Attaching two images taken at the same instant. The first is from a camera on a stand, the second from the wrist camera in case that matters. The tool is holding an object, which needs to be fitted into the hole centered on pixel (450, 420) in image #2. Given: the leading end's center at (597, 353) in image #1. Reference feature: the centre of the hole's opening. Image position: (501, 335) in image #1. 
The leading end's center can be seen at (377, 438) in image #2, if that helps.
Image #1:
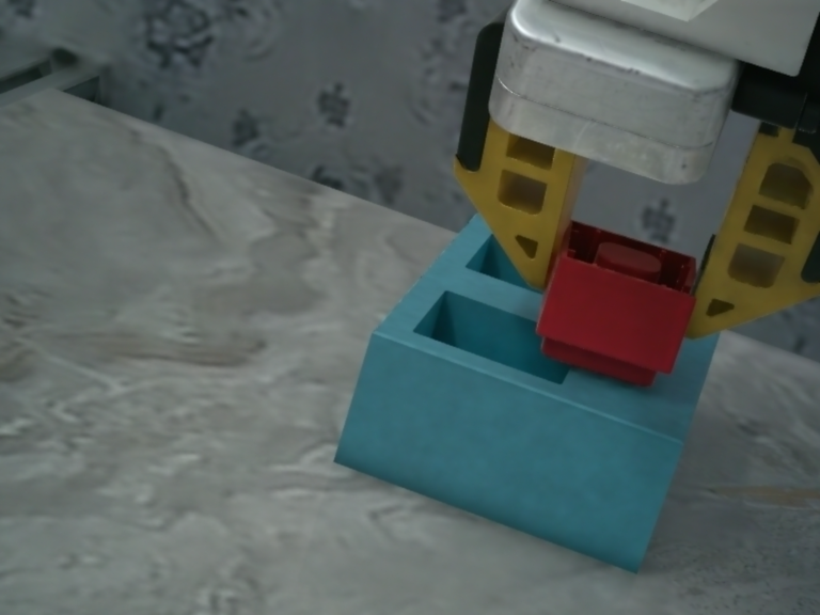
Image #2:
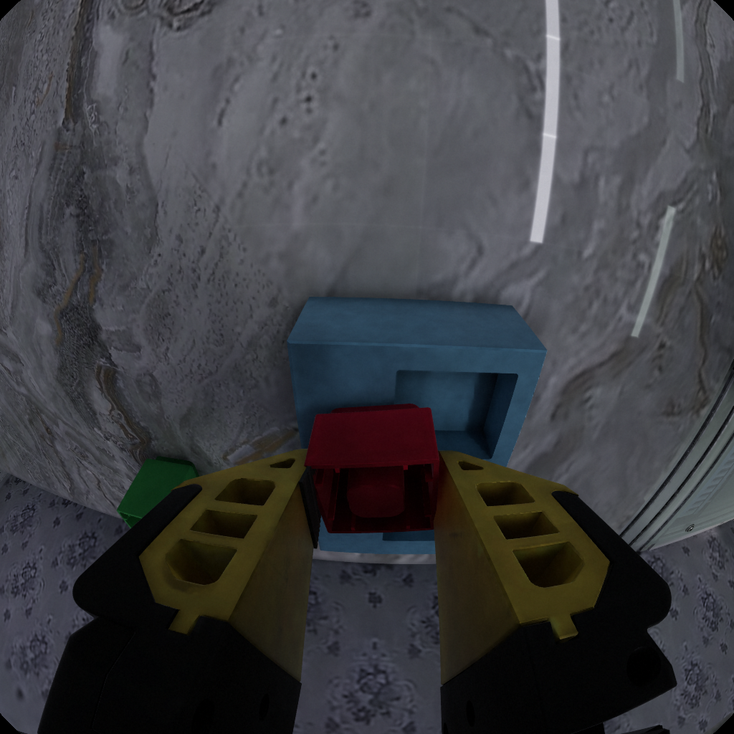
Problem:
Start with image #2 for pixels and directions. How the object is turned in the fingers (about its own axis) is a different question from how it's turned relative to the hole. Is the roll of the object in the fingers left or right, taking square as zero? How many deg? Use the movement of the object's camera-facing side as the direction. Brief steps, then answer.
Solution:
Across its leading end, its midline runs from (335, 440) to (420, 435)
Square in the fingers, that would run from (334, 436) to (420, 439)
So it's rolled about 6° left
=> 6° left

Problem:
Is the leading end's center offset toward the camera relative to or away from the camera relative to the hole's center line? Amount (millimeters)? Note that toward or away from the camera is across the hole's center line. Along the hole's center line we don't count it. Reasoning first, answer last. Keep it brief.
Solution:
Image #2: leading end at (377, 438), hole at (450, 420)
Image #1: leading end at (597, 353), hole at (501, 335)
Let g be the gap along the axis, d the offset away from image #2's camera, and s the offset to the right in image #2
s ≈ -22.8 mm
In image #2 it looks 0.5 mm out along the axis: 0.68 g + 0.73 d + 0.12 s = 0.5
In image #1 it looks 2.9 mm out along the axis: 0.94 g + 0.33 d - 0.02 s = 2.9
Solving: g = 1.6 mm, d = 3.0 mm
=> 3.0 mm away

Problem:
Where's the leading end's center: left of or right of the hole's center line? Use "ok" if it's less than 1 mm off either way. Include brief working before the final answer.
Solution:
Leading end at (377, 438), hole at (450, 420)
Gap along the axis ≈ 1.5 mm
Pushed straight in, it lands at (377, 435)
Its miss has a component of 74.1 px left
Scale that way ≈ 3.25 px/mm
Offset = 74.1 / 3.25 = 22.8 mm
=> Left

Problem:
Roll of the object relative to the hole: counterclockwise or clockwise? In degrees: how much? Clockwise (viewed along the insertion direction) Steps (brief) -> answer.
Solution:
Across its leading end, its midline runs from (335, 440) to (420, 435)
Matched to the hole, that would run from (334, 436) to (420, 439)
So it's rolled about 7° counterclockwise
=> 7° counterclockwise

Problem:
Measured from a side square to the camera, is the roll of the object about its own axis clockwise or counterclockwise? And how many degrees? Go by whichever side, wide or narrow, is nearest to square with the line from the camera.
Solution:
6° counterclockwise

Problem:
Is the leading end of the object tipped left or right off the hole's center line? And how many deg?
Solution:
0°

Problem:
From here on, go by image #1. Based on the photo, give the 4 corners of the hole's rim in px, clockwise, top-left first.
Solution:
(445, 289), (585, 339), (561, 385), (411, 331)

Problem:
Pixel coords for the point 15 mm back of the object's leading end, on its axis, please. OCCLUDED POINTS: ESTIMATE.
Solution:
(617, 294)

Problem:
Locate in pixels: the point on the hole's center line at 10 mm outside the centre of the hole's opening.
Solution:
(514, 296)

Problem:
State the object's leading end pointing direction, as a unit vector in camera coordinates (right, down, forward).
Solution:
[-0.27, 0.90, 0.33]

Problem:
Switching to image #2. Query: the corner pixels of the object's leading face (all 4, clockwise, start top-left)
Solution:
(328, 407), (420, 401), (421, 463), (342, 467)

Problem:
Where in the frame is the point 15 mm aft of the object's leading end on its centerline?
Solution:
(377, 475)

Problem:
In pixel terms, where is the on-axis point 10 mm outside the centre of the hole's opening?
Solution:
(455, 443)

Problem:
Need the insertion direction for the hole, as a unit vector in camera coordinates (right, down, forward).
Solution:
[0.04, -0.54, 0.84]

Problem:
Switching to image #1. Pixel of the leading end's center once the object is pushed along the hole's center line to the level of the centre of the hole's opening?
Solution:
(596, 359)
